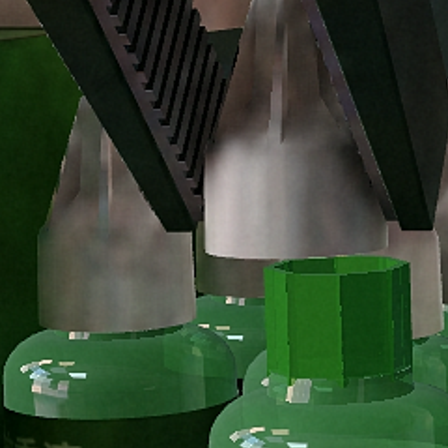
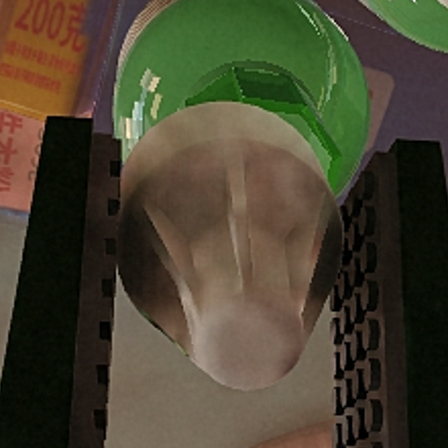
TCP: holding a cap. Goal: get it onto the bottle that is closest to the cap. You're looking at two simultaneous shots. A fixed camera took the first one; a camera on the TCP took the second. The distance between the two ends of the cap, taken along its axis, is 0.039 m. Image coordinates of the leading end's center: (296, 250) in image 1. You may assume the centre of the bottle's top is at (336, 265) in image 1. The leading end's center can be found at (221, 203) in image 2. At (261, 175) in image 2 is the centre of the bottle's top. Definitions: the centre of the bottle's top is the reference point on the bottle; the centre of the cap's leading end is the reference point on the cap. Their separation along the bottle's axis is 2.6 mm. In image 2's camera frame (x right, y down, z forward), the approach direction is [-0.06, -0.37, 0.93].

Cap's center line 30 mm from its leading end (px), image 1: (290, 46)
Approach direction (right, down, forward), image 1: [0.03, 0.99, 0.10]
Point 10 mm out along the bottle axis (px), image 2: (270, 202)
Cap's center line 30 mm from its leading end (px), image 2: (241, 303)
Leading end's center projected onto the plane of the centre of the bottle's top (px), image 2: (220, 196)
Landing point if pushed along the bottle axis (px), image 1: (297, 267)
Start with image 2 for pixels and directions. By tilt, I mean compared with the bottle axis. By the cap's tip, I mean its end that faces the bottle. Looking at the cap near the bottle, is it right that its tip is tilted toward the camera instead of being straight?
No
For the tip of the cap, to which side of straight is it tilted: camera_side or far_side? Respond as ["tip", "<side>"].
["tip", "far_side"]
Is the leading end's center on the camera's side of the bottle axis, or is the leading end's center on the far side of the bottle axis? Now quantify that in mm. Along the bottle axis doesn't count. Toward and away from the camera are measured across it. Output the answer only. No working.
Far side, 1.4 mm
